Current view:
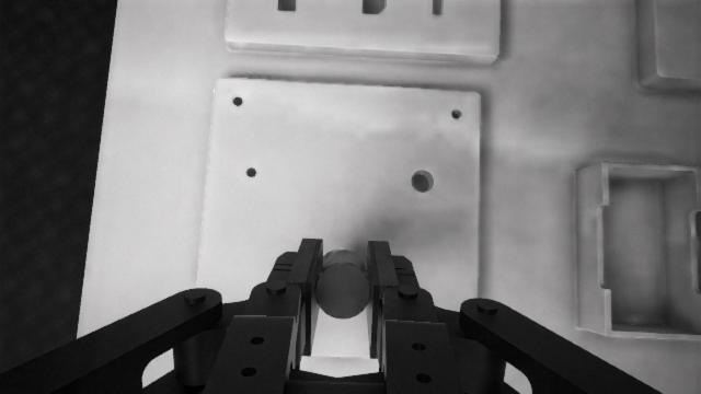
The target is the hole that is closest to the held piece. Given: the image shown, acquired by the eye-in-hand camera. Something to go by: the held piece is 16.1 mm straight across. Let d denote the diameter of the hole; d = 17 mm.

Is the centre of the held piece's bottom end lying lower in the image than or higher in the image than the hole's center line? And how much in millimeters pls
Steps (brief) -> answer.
Leading end at x=344, y=270, hole at x=339, y=270
Gap along the axis ≈ 2.9 mm
Pushed straight in, it lands at x=344, y=270
Its miss has a component of 0.4 px up in the image
Scale that way ≈ 2.57 px/mm
Offset = 0.4 / 2.57 = 0.2 mm
Answer: higher, 0.2 mm
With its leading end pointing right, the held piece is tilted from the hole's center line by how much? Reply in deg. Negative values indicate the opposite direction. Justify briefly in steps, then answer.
Leading end at x=344, y=270
30 mm back along its center line: x=343, y=281
If it were straight, that would be at x=345, y=273
The difference has a component of 2.1 px left
At about 3.09 px/mm, that's 2.1 / 3.09 = 0.7 mm
Its rear end leans asin(0.7 / 30) = 1° that way, so its leading end points right
Answer: +1
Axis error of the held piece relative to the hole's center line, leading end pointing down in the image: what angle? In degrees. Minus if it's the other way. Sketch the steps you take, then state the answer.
Leading end at x=344, y=270
30 mm back along its center line: x=343, y=281
If it were straight, that would be at x=345, y=273
The difference has a component of 7.9 px down in the image
At about 3.13 px/mm, that's 7.9 / 3.13 = 2.5 mm
Its rear end leans asin(2.5 / 30) = 5° that way, so its leading end points up in the image
Answer: -5
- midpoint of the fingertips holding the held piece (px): x=343, y=274
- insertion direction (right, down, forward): [-0.02, 0.13, 0.99]
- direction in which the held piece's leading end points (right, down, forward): [0.00, 0.04, 1.00]
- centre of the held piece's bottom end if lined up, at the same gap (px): x=339, y=270
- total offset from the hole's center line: 2.0 mm
